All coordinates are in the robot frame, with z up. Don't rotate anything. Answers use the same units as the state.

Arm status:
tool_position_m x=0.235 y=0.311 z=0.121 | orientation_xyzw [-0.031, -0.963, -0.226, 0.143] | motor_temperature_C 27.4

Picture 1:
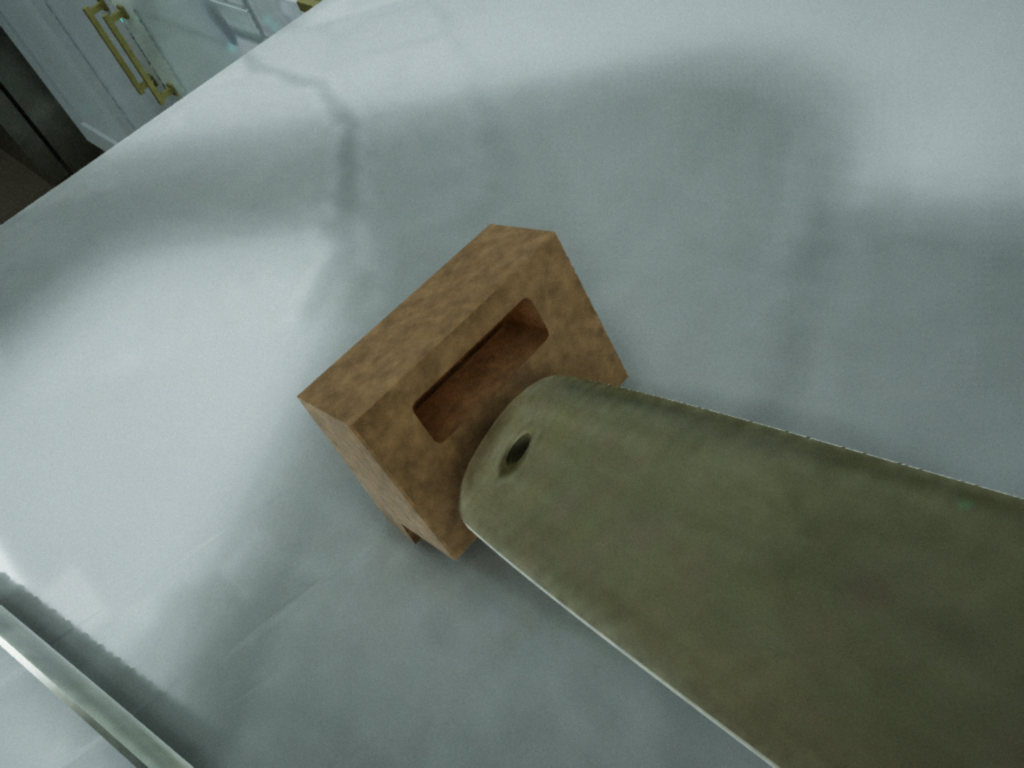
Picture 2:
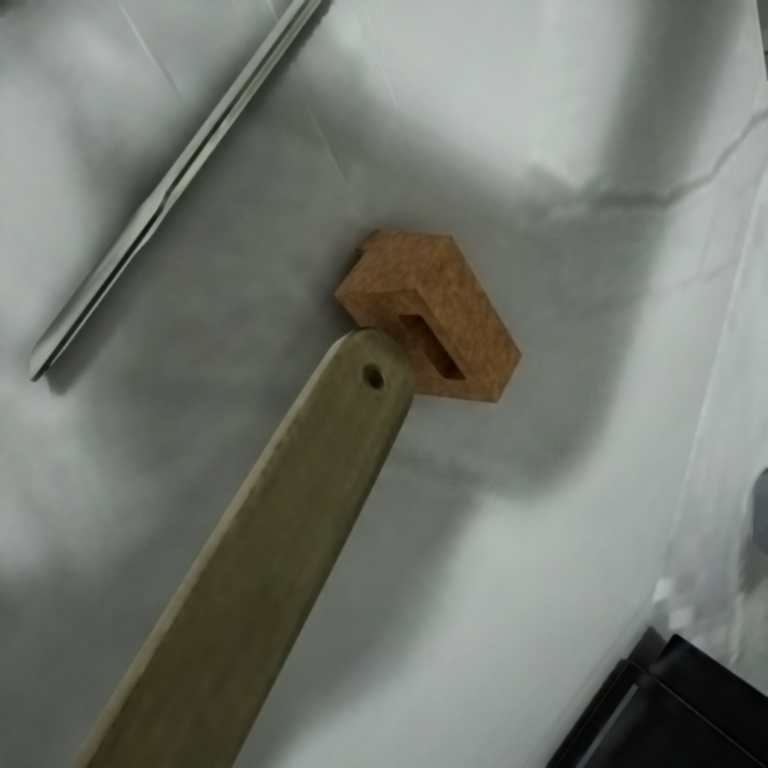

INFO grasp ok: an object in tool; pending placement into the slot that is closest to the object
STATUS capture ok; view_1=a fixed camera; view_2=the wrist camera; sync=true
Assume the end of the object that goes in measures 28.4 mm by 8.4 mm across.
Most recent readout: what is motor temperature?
27.4 C
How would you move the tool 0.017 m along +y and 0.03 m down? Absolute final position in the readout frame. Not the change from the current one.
x=0.235 y=0.328 z=0.091
